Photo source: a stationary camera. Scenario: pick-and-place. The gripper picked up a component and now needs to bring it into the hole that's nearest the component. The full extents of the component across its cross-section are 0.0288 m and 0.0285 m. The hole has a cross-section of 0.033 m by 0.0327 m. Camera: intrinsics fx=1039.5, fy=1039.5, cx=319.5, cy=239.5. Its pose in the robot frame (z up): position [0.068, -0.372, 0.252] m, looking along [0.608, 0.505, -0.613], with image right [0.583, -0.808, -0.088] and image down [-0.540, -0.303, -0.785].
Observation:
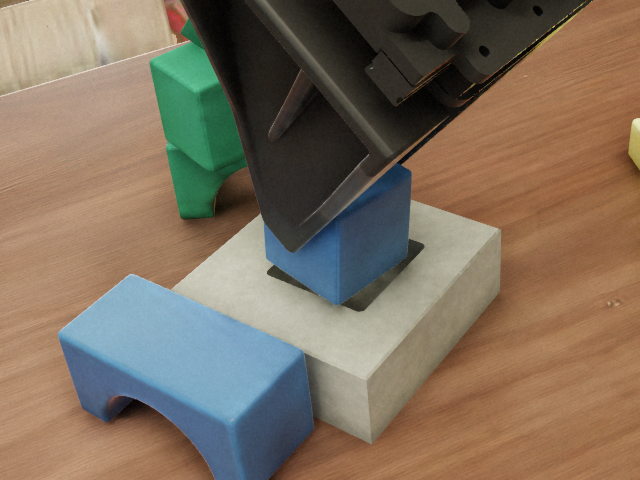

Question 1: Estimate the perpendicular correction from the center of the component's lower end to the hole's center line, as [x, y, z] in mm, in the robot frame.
[3.9, -0.3, 0.0]

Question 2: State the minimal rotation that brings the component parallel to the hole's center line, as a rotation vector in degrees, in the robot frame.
[-5, -1, 0]

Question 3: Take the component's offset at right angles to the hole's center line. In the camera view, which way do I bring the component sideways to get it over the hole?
To the right

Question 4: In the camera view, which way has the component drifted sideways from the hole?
To the left

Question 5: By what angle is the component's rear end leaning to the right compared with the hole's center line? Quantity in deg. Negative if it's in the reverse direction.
4.5

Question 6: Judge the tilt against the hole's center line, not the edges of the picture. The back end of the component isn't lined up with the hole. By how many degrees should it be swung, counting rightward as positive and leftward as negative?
-4.5°

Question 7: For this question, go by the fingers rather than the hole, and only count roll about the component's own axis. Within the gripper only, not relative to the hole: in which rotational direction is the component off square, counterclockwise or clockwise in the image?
Clockwise

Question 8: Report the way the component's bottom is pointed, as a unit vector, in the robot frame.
[-0.02, 0.08, -1.00]

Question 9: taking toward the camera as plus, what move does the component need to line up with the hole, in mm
-2.9 mm

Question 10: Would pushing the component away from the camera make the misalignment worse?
No

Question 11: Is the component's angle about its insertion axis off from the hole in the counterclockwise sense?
No.

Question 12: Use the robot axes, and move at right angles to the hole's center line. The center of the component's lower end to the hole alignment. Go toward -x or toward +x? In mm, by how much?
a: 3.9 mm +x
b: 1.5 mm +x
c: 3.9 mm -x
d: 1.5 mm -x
a

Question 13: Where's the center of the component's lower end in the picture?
(336, 258)

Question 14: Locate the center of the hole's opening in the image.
(346, 259)

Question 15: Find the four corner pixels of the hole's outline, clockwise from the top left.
(264, 273), (332, 211), (427, 245), (361, 313)

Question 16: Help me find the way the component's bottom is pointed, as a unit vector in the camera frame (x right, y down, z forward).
[0.01, 0.77, 0.64]

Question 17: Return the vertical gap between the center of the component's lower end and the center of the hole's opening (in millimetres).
3.0

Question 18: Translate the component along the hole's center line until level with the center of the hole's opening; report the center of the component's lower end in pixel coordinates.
(337, 266)
